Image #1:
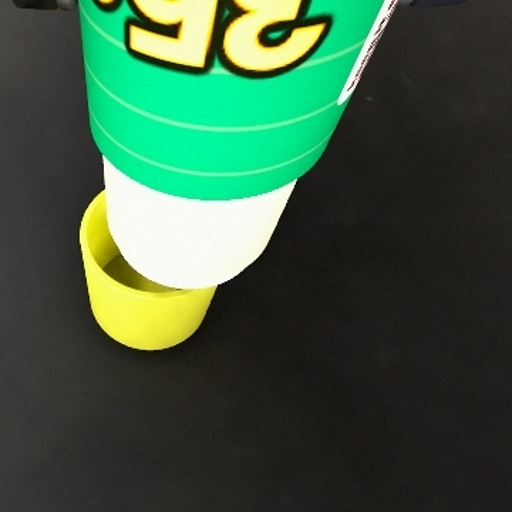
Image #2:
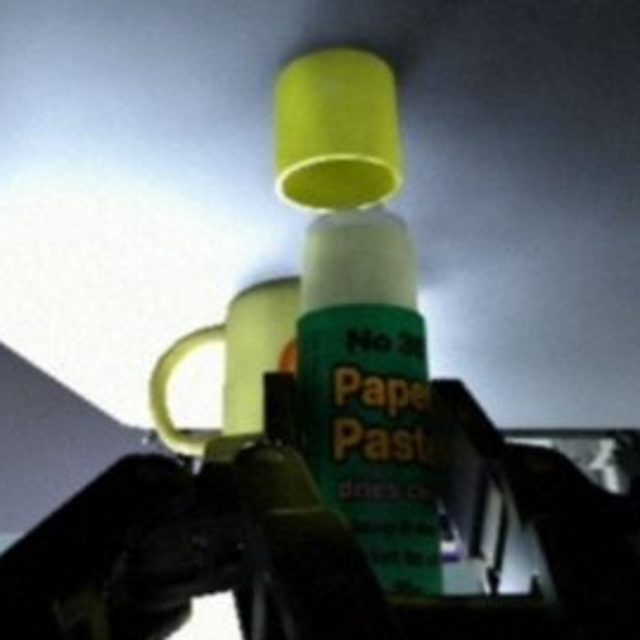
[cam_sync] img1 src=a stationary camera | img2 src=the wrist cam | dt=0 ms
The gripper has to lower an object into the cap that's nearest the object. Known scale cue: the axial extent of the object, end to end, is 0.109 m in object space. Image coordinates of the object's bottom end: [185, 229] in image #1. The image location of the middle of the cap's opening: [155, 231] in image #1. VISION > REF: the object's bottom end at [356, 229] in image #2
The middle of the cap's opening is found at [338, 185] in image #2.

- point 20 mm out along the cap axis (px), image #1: [163, 159]
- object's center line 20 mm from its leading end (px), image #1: [201, 140]
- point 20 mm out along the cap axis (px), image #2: [341, 263]
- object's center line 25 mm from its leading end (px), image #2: [359, 325]
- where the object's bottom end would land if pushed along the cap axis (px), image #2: [354, 196]
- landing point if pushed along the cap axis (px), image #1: [179, 256]

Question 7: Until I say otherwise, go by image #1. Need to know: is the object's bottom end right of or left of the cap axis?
right

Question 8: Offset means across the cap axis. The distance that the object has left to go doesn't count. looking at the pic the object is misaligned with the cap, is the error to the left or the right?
to the right

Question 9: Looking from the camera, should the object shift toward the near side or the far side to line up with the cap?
Far side

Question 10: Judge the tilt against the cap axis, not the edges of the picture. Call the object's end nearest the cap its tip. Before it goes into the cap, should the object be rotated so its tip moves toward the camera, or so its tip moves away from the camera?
It should be rotated so its tip moves away from the camera.

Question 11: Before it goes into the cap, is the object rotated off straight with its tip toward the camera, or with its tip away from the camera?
It's rotated with its tip toward the camera.

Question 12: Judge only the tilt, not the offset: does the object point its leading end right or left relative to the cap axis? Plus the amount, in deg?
right, 1 deg
